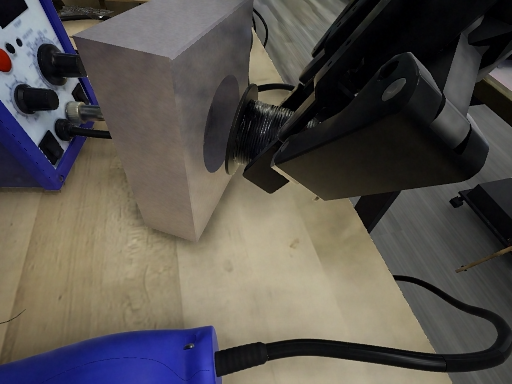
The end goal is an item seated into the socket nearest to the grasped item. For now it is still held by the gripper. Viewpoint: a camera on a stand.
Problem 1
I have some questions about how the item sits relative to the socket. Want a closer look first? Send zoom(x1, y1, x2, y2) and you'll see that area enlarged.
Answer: zoom(120, 70, 310, 260)
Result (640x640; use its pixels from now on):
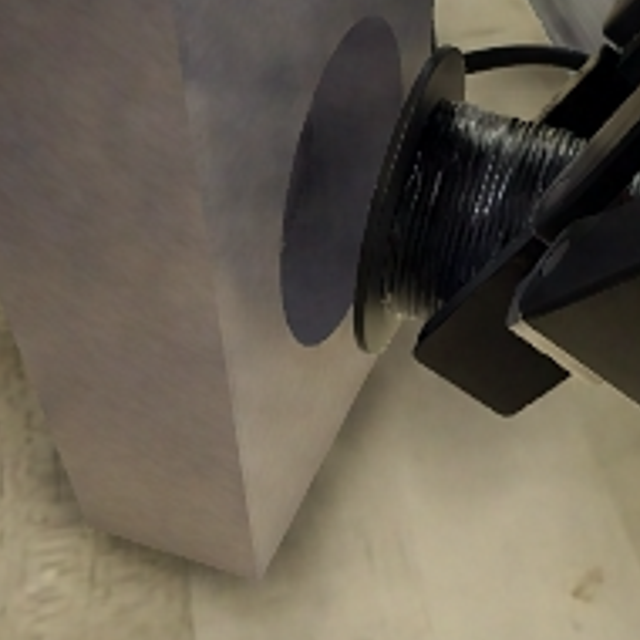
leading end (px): (407, 205)
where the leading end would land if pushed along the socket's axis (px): (349, 190)

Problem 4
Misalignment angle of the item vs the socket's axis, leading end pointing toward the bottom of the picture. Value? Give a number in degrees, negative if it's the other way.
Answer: -2

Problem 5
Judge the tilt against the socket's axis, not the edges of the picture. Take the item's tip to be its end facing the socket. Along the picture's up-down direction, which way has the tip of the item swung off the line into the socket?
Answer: Upward
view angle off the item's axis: 79 deg
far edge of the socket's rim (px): (389, 199)
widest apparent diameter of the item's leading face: 320 px
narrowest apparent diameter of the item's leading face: 63 px

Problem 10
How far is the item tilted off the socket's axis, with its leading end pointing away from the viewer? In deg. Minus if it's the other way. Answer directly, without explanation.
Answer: -2

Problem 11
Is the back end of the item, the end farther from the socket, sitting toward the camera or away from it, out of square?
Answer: Away from it
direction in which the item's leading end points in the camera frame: [-0.95, -0.30, 0.08]
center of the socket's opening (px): (348, 188)
